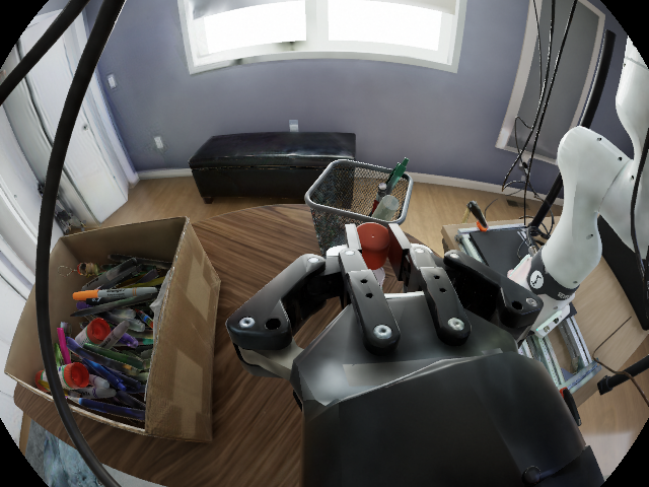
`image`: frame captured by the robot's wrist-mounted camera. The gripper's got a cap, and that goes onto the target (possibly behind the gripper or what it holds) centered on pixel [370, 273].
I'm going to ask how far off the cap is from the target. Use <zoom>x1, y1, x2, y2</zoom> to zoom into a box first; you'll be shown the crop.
<zoom>310, 210, 420, 320</zoom>
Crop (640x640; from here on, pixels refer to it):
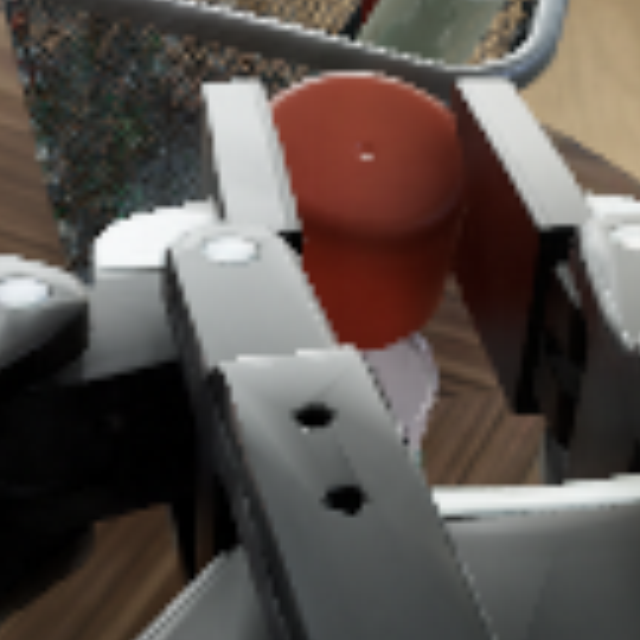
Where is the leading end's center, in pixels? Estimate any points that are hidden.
(341, 265)
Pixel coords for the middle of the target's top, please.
(351, 369)
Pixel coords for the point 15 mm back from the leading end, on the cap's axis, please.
(357, 186)
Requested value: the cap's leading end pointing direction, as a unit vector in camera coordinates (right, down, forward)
[0.01, 0.64, 0.77]
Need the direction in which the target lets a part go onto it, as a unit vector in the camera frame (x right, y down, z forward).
[0.00, 0.68, 0.73]
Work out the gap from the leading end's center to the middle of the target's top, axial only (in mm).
20
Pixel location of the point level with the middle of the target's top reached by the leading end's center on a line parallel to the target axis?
(320, 362)
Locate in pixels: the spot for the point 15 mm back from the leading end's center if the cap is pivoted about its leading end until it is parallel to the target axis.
(357, 181)
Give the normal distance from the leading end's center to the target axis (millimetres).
4
